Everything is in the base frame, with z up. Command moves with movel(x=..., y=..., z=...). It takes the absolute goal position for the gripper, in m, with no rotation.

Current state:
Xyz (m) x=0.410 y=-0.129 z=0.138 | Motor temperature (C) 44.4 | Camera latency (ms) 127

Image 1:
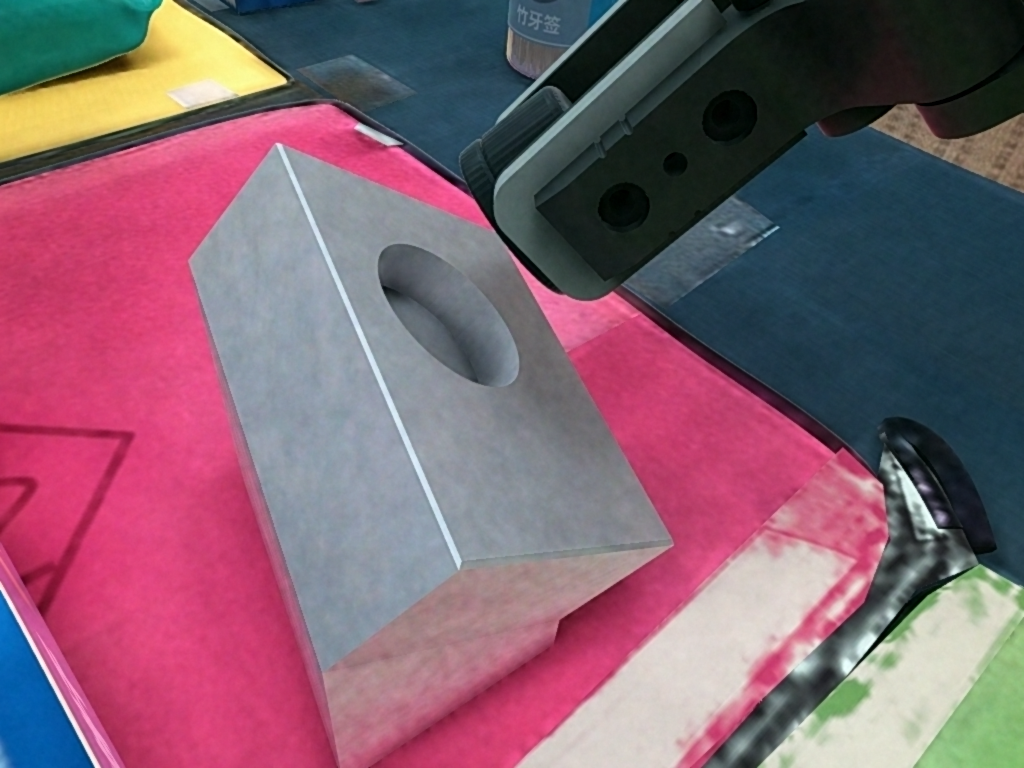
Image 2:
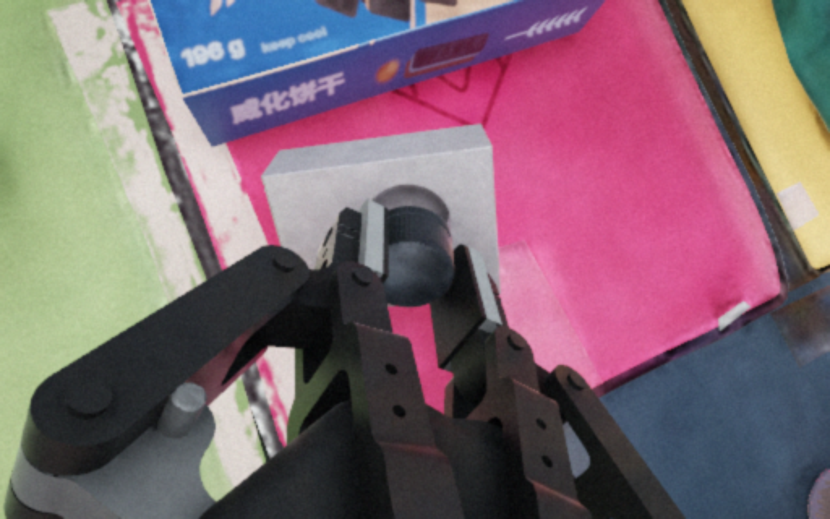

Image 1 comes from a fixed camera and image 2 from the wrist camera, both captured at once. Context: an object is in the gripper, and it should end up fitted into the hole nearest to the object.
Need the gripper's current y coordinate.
-0.129 m
